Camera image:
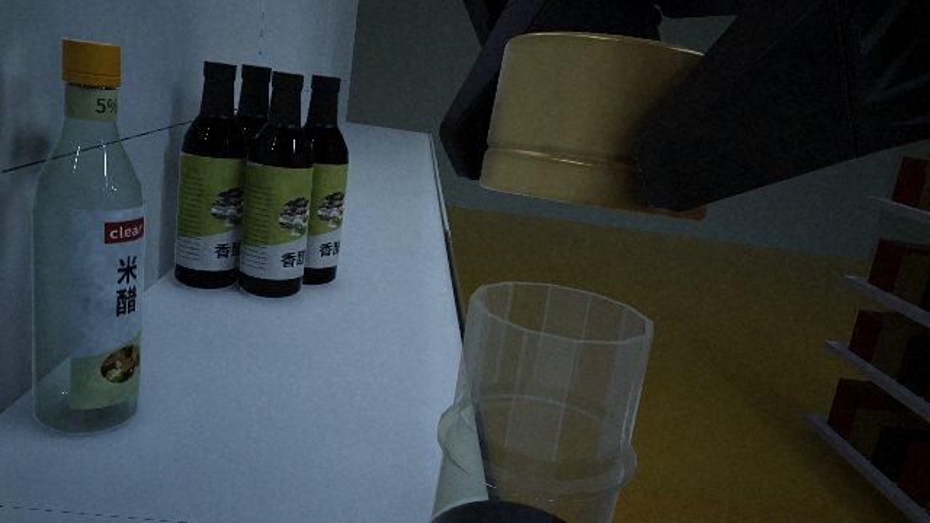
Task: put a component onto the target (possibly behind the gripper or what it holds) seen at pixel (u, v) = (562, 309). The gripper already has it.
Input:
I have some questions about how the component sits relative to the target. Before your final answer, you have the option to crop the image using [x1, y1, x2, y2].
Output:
[340, 0, 800, 460]
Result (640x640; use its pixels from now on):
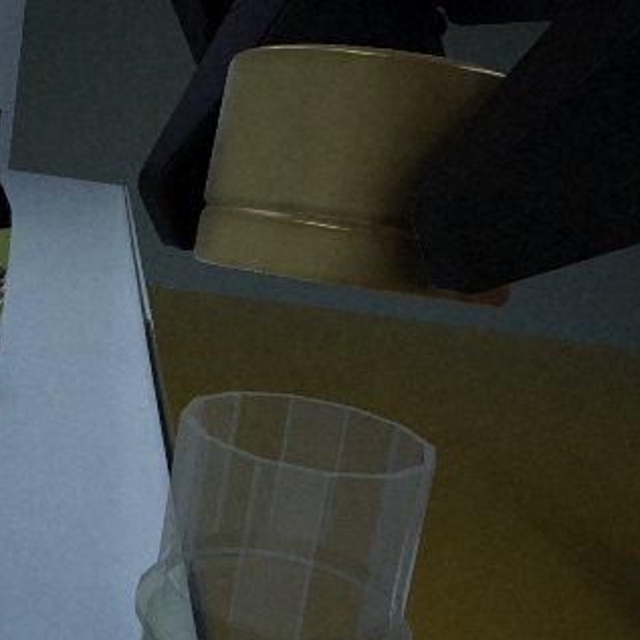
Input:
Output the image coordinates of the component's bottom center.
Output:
(347, 282)
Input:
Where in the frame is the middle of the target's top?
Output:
(308, 430)
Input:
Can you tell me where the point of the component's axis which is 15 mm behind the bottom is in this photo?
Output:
(368, 156)
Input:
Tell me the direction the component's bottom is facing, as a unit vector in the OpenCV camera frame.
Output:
[-0.15, 0.98, 0.12]
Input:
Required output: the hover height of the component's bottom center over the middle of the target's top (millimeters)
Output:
19
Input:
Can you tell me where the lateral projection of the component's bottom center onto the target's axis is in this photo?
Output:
(336, 279)
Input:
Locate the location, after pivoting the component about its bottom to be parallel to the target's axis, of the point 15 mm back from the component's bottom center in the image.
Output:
(371, 156)
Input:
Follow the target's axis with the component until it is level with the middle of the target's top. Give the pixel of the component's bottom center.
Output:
(318, 434)
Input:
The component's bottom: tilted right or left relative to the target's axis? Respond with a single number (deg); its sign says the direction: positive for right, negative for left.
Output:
1
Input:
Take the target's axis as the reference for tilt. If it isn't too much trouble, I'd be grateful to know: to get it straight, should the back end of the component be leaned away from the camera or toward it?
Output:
Toward
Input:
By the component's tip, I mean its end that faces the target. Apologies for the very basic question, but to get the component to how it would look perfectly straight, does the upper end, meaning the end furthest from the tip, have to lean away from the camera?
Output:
No
